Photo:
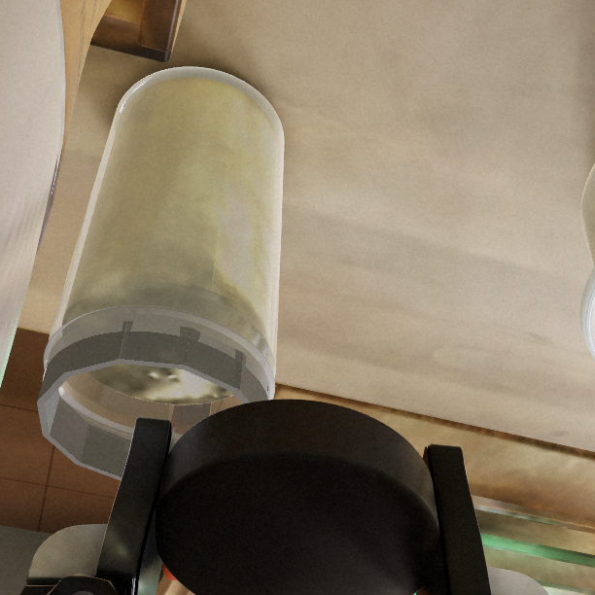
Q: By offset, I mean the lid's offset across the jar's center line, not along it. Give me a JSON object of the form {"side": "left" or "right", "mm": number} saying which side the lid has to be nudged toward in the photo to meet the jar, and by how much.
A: {"side": "left", "mm": 30}

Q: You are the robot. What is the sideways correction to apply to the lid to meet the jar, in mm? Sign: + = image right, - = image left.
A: -30 mm

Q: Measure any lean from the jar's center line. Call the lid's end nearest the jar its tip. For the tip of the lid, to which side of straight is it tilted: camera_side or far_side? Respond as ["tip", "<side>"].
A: ["tip", "far_side"]

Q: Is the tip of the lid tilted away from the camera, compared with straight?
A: Yes

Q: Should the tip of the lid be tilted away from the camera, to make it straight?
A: No
